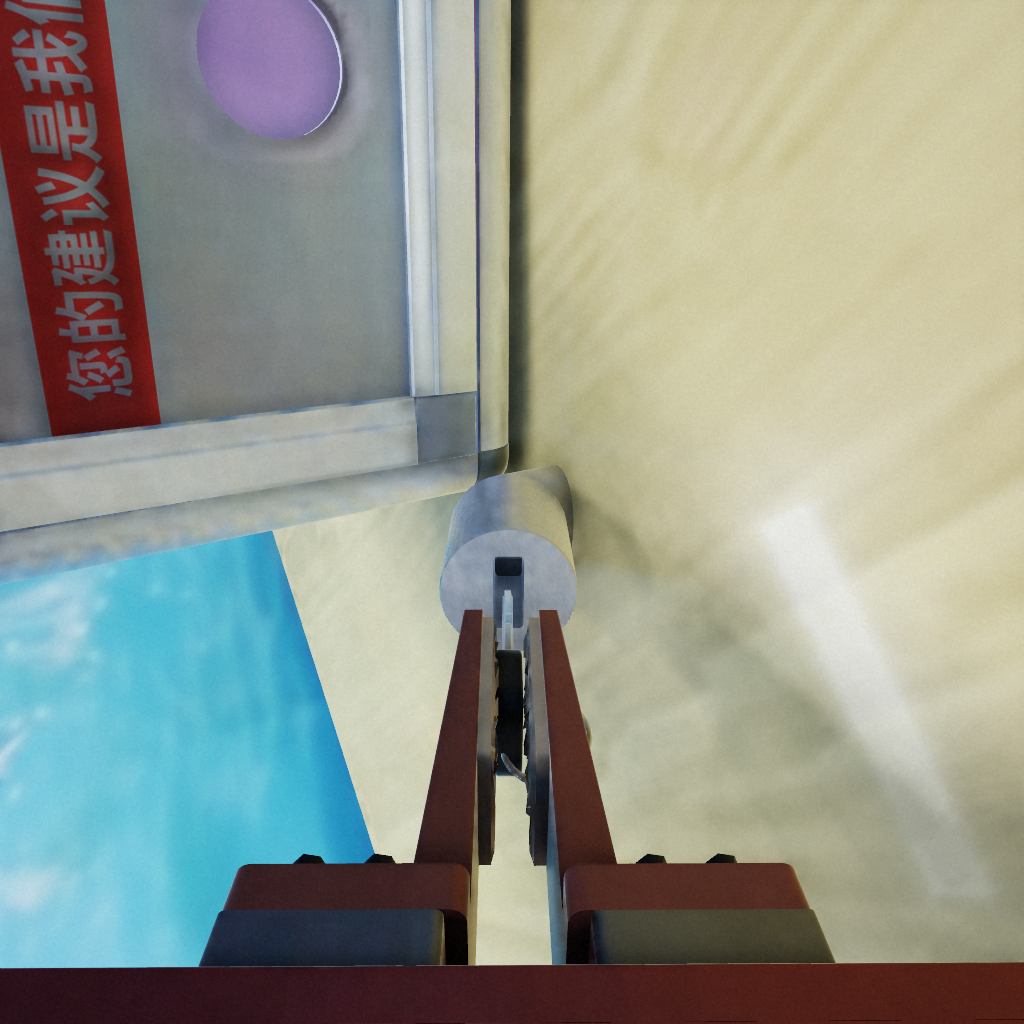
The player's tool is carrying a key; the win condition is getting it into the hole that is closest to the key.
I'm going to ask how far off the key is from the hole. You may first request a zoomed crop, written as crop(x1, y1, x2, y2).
crop(280, 410, 660, 790)
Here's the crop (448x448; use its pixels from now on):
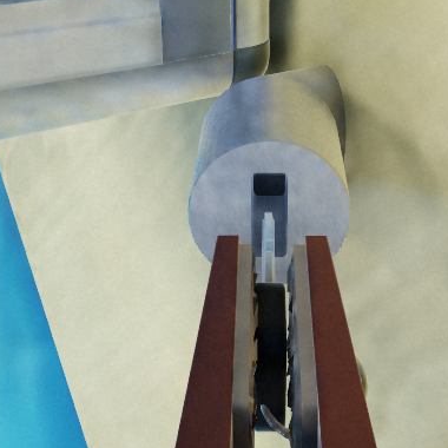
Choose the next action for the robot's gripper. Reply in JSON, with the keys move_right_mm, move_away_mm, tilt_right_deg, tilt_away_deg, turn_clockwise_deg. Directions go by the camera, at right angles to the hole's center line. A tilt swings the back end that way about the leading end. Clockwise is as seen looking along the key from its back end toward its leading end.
{"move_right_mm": 0.2, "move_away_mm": 0.6, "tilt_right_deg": 0, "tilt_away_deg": -13, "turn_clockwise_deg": 0}
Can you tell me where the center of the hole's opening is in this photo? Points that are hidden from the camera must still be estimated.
(269, 215)
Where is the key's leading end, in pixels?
(268, 213)
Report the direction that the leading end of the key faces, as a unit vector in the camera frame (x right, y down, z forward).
[-0.01, -0.55, 0.83]
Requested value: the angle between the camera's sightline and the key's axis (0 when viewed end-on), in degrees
39°
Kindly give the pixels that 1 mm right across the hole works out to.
5.4
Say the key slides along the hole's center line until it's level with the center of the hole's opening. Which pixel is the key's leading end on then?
(268, 212)
